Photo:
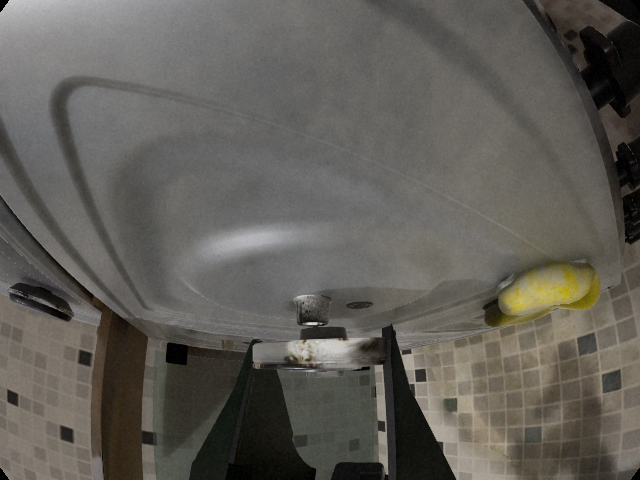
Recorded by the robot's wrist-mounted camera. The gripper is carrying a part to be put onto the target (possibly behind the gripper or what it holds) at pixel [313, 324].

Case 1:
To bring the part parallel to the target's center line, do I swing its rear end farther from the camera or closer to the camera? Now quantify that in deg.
1° closer
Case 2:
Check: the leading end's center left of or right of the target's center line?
right
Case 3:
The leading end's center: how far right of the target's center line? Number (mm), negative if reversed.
4.7
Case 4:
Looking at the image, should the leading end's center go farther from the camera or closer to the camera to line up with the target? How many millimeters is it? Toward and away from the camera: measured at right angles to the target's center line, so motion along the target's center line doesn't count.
Unclear from this view: somewhere between 9.0 mm closer and 4.0 mm farther. A closer look or another angle would help.
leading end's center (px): [323, 329]
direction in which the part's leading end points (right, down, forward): [-0.04, -0.89, 0.45]
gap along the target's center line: 2.3 mm
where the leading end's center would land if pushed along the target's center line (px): [322, 325]
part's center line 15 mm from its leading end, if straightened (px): [323, 360]
